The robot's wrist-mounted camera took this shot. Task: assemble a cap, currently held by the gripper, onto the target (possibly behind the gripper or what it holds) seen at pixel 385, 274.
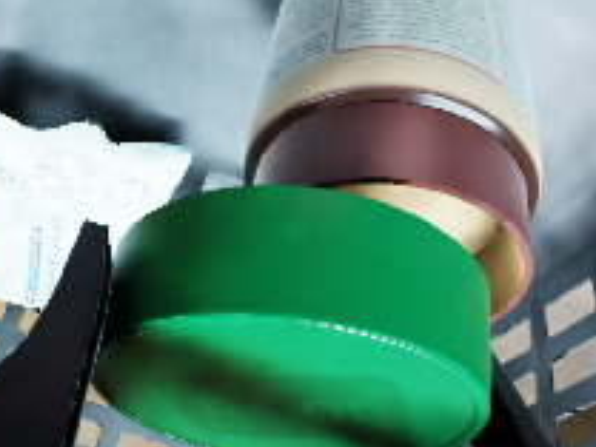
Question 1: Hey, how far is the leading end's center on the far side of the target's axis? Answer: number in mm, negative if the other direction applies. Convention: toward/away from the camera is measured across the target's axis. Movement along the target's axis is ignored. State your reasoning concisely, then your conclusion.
Leading end at (298, 305), target at (385, 274)
Gap along the axis ≈ 14.7 mm
Pushed straight on, it lands at (308, 238)
Its miss has a component of 27.2 px toward the camera
Scale that way ≈ 2.87 px/mm
Offset = 27.2 / 2.87 = 9.5 mm
Answer: -9.5
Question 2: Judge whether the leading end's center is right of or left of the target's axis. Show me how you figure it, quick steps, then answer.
Leading end at (298, 305), target at (385, 274)
Gap along the axis ≈ 14.7 mm
Pushed straight on, it lands at (308, 238)
Its miss has a component of 79.9 px left
Scale that way ≈ 5.14 px/mm
Offset = 79.9 / 5.14 = 15.5 mm
Answer: Left
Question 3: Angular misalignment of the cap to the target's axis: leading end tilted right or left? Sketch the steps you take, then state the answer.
Leading end at (298, 305)
20 mm back along its center line: (284, 411)
If it were straight, that would be at (280, 410)
The difference has a component of 4.0 px right
At about 6.1 px/mm, that's 4.0 / 6.1 = 0.7 mm
Its rear end leans asin(0.7 / 20) = 2° that way, so its leading end points left
Answer: Left
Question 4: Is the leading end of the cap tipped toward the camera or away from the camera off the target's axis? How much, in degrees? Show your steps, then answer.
Leading end at (298, 305)
20 mm back along its center line: (284, 411)
If it were straight, that would be at (280, 410)
The difference has a component of 0.1 px away from the camera
At about 2.12 px/mm, that's 0.1 / 2.12 = 0.0 mm
Its rear end leans asin(0.0 / 20) = 0° that way
Answer: 0 degrees
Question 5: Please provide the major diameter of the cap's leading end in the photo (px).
379 px
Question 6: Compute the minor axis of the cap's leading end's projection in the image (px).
194 px
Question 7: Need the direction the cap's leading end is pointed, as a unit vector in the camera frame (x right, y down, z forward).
[0.15, -0.82, 0.55]
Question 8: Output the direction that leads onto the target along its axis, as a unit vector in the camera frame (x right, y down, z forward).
[0.19, -0.82, 0.55]
